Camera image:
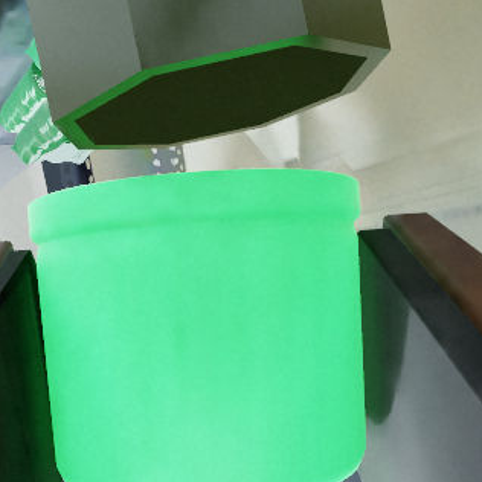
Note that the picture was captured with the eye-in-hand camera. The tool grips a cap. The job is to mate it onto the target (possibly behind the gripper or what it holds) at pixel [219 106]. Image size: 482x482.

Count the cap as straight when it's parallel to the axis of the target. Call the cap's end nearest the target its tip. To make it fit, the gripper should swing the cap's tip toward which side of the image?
Left

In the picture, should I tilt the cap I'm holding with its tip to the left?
Yes

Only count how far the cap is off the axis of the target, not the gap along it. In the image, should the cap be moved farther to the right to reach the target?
Yes

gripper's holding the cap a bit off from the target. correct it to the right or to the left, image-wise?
to the right

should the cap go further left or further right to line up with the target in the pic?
further right

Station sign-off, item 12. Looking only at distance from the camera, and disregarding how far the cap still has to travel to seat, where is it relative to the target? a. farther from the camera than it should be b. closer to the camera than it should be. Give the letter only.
a
